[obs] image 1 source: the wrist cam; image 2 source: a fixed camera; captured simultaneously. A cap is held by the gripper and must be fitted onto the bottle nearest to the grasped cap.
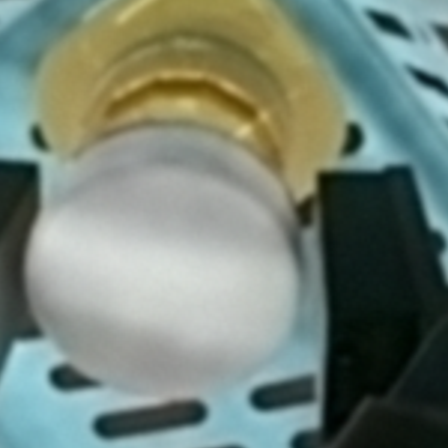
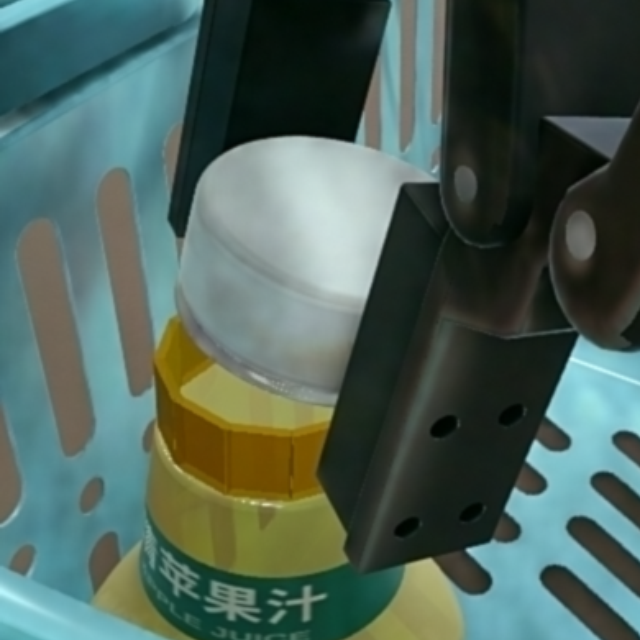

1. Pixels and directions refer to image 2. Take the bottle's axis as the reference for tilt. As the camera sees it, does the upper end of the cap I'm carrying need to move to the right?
No
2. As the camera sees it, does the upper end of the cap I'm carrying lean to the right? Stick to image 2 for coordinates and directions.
Yes
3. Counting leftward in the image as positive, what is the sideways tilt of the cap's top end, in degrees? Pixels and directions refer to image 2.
-9.5°
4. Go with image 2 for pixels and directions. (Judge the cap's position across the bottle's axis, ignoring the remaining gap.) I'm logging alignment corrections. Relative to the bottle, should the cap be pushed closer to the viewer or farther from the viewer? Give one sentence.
It should be pushed closer to the viewer.
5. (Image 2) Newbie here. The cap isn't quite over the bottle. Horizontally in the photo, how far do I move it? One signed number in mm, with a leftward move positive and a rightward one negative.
+5.4 mm
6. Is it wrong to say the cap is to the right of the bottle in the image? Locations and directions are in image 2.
No
